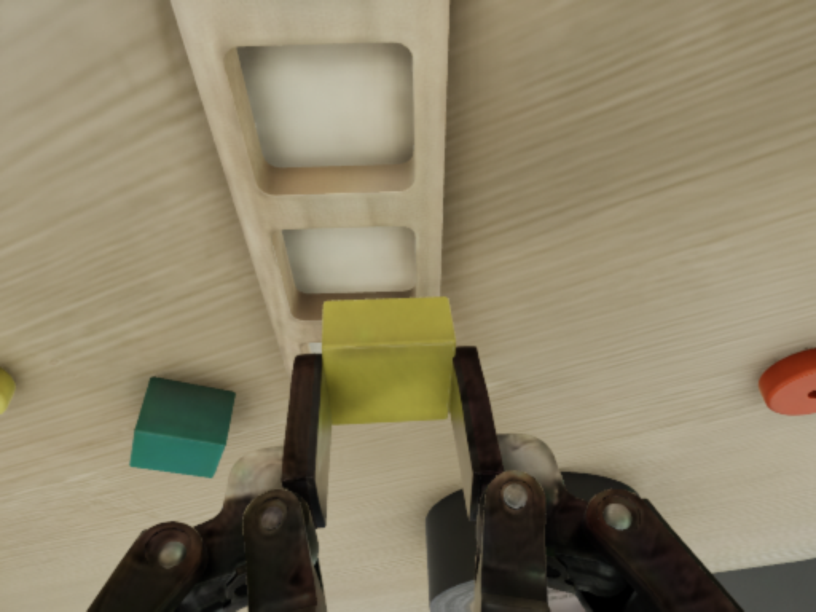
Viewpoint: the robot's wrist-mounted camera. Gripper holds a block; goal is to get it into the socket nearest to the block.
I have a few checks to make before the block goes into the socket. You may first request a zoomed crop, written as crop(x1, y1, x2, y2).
crop(180, 60, 570, 450)
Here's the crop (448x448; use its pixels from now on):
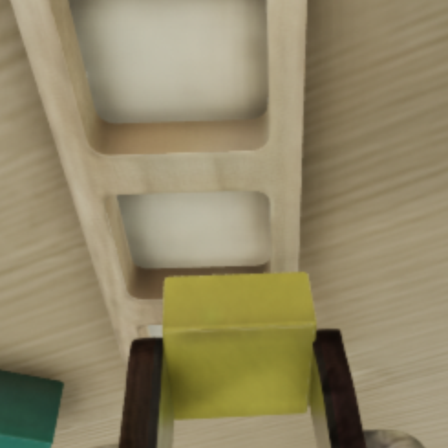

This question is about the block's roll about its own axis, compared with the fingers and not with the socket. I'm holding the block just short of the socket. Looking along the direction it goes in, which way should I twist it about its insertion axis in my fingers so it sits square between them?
Counterclockwise

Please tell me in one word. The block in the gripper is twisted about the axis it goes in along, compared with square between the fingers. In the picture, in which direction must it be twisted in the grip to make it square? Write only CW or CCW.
CCW

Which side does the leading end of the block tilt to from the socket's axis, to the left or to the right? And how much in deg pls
Left, 3°

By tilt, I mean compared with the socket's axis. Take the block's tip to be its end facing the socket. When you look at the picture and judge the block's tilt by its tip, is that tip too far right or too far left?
The tip is too far left.

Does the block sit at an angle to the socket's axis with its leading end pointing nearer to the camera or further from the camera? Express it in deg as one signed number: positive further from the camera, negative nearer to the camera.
7

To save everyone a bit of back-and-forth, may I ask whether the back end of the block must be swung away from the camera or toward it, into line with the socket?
Away
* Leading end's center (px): [236, 321]
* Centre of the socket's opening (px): [193, 250]
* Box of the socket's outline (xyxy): [101, 190, 271, 300]
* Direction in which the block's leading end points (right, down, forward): [-0.08, -0.68, 0.73]

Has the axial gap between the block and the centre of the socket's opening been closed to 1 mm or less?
No
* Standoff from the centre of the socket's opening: 22.5 mm
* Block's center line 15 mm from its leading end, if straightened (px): [236, 375]
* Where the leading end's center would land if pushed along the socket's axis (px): [236, 250]
